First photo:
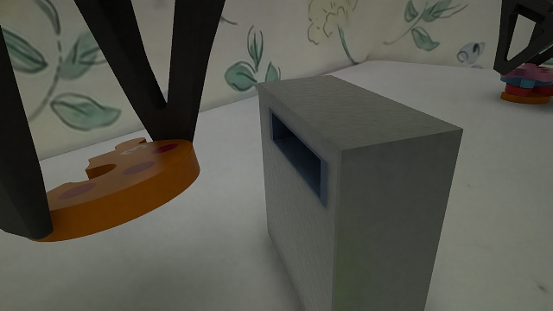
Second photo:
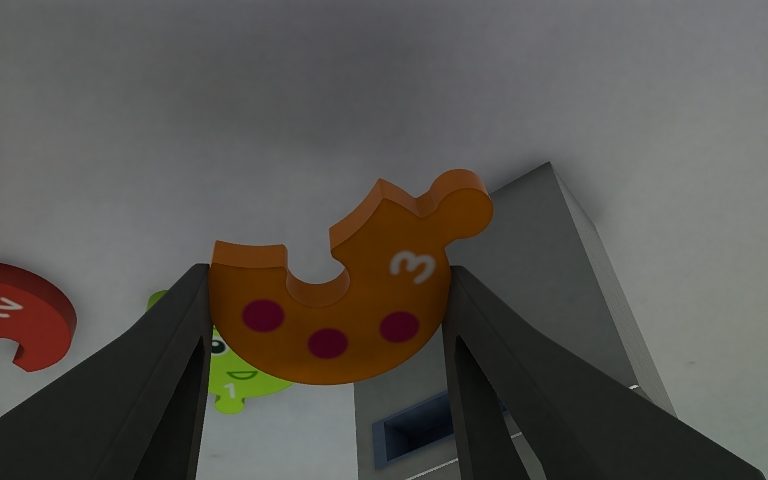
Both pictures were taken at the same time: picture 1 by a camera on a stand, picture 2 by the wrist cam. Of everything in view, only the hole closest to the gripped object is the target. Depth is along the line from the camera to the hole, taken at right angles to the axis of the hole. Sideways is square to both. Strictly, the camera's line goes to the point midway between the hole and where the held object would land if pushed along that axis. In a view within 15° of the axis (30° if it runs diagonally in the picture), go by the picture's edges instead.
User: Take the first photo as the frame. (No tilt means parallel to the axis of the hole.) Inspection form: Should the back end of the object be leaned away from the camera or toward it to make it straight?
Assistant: The back end should be leaned 8° toward the camera.

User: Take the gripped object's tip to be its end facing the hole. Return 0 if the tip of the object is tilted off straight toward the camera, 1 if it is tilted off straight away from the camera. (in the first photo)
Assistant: 0

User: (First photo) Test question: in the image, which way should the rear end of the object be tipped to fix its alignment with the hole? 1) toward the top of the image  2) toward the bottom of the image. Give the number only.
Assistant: 1

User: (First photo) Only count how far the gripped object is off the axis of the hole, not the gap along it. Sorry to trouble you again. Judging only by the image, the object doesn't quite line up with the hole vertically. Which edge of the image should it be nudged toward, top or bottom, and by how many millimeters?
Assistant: Bottom, 1.6 mm

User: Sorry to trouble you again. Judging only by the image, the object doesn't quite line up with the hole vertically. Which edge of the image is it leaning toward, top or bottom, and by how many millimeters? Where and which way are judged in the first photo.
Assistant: Top, 1.6 mm
